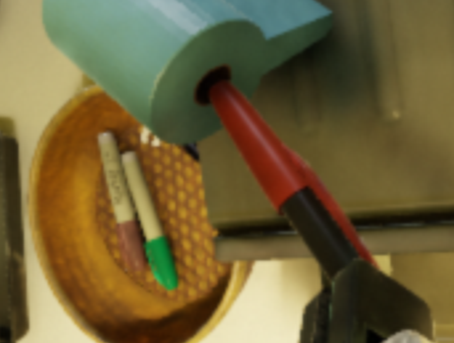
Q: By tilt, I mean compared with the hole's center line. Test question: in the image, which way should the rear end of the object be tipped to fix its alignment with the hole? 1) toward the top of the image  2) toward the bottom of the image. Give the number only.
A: 1
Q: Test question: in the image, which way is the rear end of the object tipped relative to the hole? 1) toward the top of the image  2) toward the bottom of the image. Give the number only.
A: 2
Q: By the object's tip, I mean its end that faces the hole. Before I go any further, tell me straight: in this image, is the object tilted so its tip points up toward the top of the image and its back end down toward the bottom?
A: Yes
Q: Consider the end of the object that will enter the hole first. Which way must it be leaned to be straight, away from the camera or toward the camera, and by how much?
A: Toward the camera, 3°
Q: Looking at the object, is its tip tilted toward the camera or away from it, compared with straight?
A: away
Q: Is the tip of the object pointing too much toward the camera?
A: No
